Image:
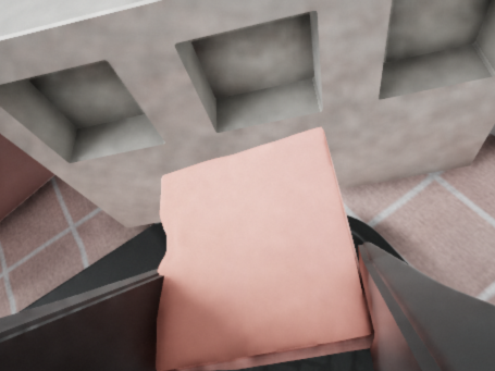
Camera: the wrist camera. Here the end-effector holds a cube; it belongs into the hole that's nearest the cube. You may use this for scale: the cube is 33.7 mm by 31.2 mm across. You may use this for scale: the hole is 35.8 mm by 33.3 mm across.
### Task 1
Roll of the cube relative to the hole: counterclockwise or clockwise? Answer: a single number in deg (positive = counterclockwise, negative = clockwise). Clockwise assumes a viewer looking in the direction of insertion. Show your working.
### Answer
Across its leading end, its midline runs from (197, 205) to (334, 167)
Matched to the hole, that would run from (193, 201) to (334, 172)
So it's rolled about 8° counterclockwise
=> +8

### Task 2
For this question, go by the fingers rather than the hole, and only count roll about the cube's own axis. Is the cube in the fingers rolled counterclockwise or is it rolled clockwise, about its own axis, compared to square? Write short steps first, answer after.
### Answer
Across its leading end, its midline runs from (197, 205) to (334, 167)
Square in the fingers, that would run from (195, 203) to (334, 169)
So it's rolled about 4° counterclockwise
=> Counterclockwise

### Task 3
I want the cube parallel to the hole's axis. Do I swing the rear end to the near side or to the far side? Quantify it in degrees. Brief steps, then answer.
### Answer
If it were straight, the cube would be seen about 57° from end-on
It's seen about 59° from end-on
Its rear end leans 59 - 57 = 2° to the far side, so its leading end points to the near side
=> 2 deg to the near side

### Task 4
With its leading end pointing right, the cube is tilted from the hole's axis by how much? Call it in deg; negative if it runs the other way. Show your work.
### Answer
Leading end at (262, 187)
30 mm back along its center line: (280, 320)
If it were straight, that would be at (276, 320)
The difference has a component of 3.8 px right
At about 5.28 px/mm, that's 3.8 / 5.28 = 0.7 mm
Its rear end leans asin(0.7 / 30) = 1° that way, so its leading end points left
=> -1

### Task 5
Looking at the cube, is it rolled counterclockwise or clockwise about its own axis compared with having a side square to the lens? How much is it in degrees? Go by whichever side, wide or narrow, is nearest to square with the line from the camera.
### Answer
15 deg counterclockwise

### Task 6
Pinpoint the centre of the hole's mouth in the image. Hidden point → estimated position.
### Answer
(258, 82)

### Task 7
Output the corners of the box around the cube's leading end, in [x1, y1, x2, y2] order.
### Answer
[159, 123, 342, 228]

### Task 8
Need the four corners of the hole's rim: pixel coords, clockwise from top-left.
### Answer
(173, 43), (317, 9), (323, 111), (216, 133)

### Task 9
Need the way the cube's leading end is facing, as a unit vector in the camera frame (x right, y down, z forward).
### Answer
[-0.13, -0.88, 0.45]

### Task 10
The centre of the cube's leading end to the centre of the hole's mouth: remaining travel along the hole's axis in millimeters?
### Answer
35.6 mm

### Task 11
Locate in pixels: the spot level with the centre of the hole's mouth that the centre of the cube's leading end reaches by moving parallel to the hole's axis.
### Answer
(251, 82)

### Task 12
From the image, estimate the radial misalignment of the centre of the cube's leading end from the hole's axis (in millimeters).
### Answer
1.9
